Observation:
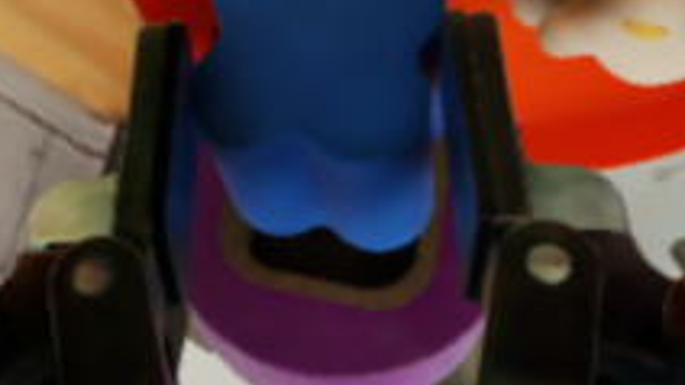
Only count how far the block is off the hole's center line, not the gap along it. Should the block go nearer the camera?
No
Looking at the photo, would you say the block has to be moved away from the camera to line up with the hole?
Yes
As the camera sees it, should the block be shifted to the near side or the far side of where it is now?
the far side
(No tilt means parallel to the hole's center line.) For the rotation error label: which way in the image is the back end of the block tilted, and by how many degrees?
Left, 4°
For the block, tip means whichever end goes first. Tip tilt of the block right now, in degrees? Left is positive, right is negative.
-4°
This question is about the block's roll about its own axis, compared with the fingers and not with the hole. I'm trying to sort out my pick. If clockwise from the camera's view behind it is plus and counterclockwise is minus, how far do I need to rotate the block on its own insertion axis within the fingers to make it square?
-12°
